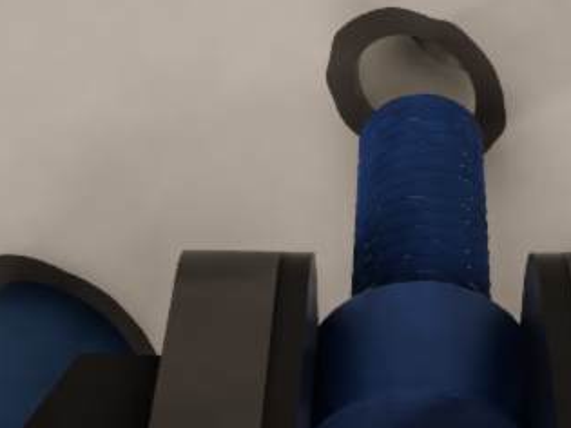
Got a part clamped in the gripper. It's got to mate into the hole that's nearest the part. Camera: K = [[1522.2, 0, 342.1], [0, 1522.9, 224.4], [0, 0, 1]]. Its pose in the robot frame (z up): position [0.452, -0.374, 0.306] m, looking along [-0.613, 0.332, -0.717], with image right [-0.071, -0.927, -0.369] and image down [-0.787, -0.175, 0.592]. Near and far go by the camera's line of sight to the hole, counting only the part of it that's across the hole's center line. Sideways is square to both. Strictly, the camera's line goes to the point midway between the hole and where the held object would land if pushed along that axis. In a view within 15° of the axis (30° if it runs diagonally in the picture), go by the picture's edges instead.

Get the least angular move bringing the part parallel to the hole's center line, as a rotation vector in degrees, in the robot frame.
[-19, 3, 0]
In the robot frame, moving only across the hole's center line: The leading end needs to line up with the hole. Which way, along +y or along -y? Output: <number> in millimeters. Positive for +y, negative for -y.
2.0
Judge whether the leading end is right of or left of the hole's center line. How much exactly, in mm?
2.1 mm right
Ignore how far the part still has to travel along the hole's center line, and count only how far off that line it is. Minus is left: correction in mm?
-2.1 mm
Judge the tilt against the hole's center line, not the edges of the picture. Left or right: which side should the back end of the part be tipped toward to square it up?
Left
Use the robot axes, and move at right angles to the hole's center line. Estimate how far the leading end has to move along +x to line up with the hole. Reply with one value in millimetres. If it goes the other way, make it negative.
0.7
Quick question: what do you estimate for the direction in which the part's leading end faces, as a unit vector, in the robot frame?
[0.05, 0.32, -0.94]
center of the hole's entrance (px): (414, 91)
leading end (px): (420, 139)
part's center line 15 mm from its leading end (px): (419, 295)
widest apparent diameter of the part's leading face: 123 px
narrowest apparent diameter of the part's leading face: 97 px
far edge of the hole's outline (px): (388, 133)
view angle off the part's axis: 37.5 degrees
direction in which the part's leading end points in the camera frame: [0.04, -0.65, 0.76]
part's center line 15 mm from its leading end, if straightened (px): (336, 279)
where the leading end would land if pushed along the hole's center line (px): (441, 103)
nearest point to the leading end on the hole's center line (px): (392, 125)
